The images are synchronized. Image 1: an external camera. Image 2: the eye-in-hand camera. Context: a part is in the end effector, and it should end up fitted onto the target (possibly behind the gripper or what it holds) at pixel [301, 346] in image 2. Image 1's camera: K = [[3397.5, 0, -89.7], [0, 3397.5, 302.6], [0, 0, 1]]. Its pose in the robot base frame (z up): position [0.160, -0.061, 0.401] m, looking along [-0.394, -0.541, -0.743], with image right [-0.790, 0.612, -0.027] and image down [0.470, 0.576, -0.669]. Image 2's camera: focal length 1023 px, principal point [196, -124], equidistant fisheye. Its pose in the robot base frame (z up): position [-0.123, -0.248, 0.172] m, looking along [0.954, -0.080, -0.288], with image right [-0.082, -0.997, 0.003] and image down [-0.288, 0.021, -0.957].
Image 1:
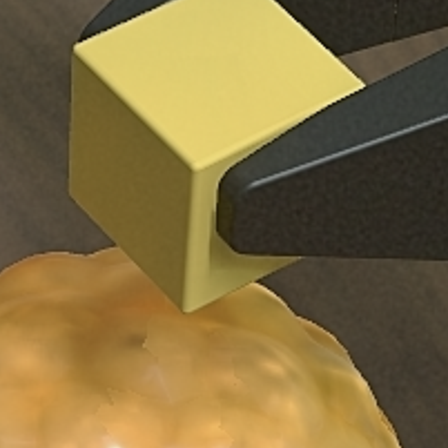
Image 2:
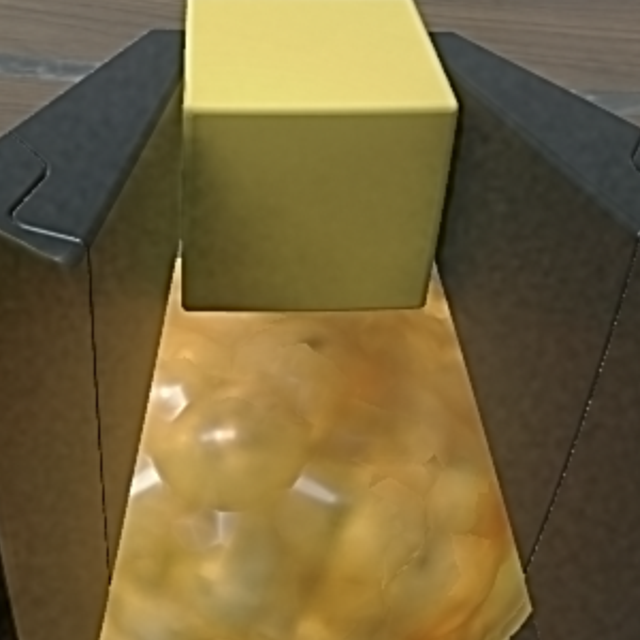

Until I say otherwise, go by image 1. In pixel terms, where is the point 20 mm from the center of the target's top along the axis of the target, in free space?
[151, 237]
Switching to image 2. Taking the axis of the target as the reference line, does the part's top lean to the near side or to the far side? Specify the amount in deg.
1 deg to the near side
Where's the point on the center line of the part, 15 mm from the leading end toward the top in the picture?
[305, 125]
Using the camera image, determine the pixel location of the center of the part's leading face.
[296, 240]
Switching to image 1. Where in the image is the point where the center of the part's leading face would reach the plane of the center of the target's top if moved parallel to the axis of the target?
[201, 337]
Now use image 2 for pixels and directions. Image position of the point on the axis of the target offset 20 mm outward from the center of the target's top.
[311, 221]
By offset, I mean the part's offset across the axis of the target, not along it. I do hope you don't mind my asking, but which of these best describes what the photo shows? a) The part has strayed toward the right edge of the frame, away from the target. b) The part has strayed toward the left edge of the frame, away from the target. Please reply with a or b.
b
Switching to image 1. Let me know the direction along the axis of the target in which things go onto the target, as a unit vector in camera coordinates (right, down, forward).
[0.03, 0.67, 0.74]
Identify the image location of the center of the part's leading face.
[207, 215]
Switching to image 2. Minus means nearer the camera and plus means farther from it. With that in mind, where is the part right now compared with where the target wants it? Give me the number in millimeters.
-6.7 mm
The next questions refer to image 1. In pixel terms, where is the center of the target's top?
[147, 346]
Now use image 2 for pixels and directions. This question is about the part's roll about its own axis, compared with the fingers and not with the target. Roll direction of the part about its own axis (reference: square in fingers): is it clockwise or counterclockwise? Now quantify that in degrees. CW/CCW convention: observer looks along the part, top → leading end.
1 deg counterclockwise
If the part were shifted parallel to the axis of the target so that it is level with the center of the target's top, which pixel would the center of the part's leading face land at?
[286, 381]
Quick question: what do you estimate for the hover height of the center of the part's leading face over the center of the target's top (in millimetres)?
22.2
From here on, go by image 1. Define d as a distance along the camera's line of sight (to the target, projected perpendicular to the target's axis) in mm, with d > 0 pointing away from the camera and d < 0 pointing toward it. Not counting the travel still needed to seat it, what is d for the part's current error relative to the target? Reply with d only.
2.0
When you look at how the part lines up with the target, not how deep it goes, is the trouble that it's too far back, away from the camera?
Yes
